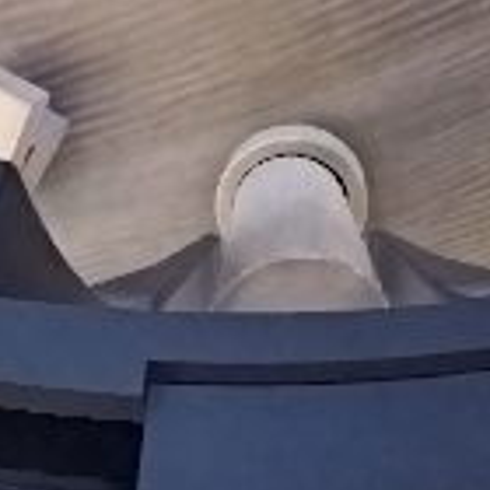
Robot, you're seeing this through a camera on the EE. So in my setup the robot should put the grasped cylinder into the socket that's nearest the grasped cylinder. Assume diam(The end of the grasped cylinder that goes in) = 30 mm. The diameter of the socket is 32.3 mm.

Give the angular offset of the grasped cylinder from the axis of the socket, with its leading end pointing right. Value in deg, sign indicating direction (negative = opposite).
-2
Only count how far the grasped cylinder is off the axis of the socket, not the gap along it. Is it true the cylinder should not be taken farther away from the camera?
No
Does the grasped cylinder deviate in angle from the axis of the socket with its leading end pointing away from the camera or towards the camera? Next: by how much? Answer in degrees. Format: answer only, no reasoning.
7° away
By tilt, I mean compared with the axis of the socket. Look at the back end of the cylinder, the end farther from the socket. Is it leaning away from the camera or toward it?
Toward it
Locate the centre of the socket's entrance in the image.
(291, 208)
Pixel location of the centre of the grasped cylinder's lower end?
(289, 209)
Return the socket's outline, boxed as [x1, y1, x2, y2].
[230, 153, 352, 262]
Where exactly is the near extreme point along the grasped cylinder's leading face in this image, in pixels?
(294, 156)
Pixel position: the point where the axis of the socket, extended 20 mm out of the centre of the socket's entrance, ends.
(288, 235)
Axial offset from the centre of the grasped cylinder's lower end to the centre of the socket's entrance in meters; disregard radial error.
Unclear from this far: roughly 0.000 to 0.012 m. A closer look would settle it.
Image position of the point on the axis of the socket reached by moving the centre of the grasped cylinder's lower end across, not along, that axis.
(290, 214)
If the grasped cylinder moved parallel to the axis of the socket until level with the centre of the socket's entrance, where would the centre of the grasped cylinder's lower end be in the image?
(289, 203)
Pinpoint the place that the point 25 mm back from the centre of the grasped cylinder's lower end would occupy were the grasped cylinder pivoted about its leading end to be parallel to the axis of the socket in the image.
(285, 244)
